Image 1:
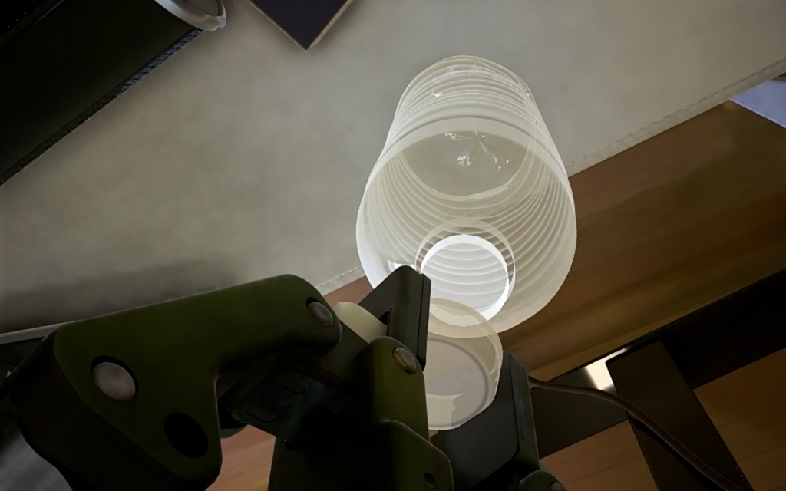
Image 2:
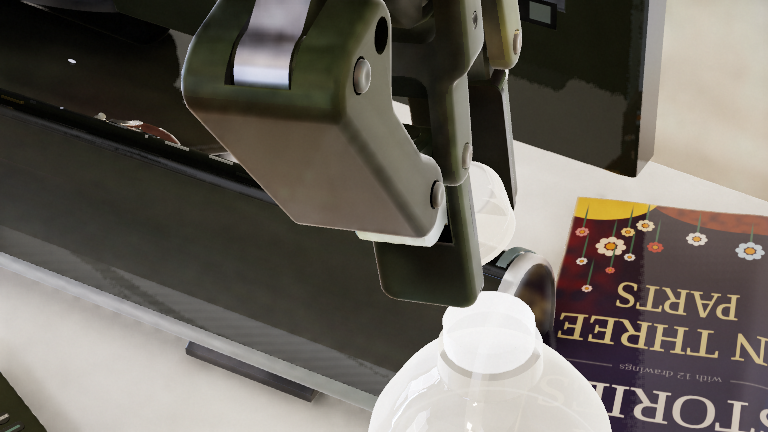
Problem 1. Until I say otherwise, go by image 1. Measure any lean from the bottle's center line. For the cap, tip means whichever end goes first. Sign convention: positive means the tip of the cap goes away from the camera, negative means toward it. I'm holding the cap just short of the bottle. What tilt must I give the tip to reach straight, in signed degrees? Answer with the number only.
12
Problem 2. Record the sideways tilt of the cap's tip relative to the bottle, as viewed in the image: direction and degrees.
Right, 5°
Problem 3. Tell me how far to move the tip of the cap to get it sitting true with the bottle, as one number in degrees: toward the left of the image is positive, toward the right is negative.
5°
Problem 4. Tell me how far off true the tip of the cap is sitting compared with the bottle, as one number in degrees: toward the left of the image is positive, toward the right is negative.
-5°
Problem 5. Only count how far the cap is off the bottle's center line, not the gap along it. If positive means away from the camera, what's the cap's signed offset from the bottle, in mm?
+5.8 mm
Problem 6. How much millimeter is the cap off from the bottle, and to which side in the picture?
4.9 mm to the left
